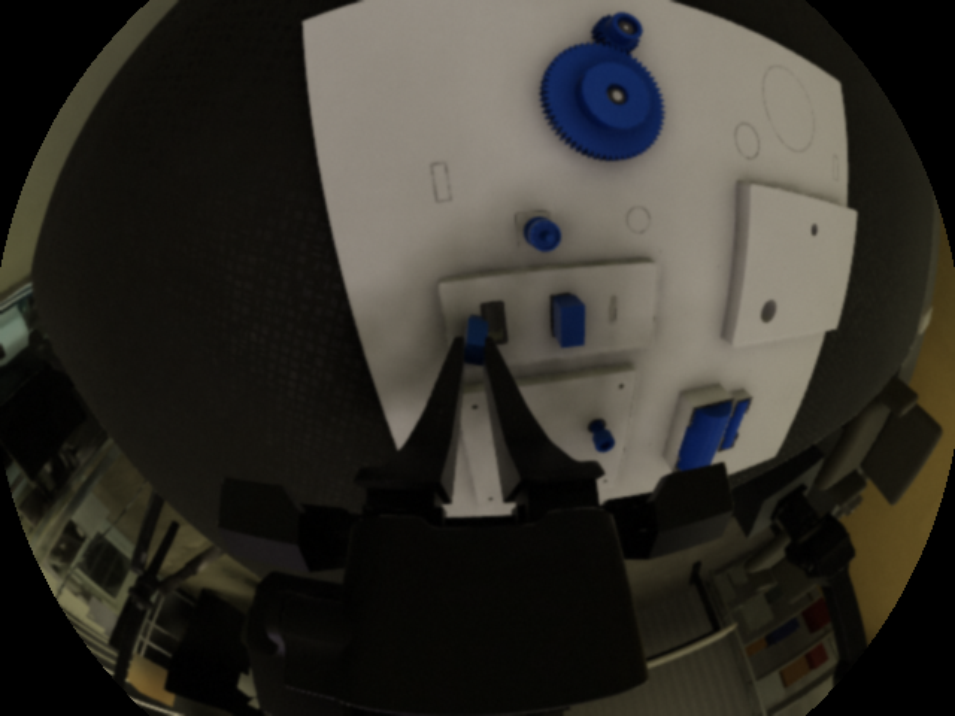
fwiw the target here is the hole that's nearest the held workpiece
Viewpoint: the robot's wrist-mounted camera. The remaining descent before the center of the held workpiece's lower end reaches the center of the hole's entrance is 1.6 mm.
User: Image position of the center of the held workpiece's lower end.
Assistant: (473, 331)

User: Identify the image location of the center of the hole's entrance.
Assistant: (494, 323)

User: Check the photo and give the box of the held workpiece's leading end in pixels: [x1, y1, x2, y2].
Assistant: [463, 314, 483, 349]

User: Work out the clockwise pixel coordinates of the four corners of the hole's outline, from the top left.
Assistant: (484, 307), (499, 305), (503, 340), (489, 341)

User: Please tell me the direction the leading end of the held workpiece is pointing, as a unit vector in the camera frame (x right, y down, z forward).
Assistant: [-0.04, -0.46, 0.89]

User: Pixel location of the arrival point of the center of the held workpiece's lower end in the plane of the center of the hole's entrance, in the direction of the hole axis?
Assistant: (473, 330)

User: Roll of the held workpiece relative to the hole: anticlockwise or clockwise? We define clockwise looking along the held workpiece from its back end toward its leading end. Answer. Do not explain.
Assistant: Clockwise

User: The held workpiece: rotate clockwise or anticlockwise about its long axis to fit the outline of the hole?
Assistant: Anticlockwise

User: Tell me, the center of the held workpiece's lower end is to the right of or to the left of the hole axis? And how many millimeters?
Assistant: Left, 11 mm

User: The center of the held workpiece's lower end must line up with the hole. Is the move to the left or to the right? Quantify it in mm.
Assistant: Right, 11 mm

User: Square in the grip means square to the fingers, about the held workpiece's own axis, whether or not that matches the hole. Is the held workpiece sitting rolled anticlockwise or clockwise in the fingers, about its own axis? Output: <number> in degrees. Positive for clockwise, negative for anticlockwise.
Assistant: 12

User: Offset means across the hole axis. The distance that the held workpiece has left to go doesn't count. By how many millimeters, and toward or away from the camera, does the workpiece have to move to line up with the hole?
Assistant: 2 mm toward the camera.

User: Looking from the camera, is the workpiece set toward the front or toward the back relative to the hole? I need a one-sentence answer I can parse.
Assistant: It is set toward the back.
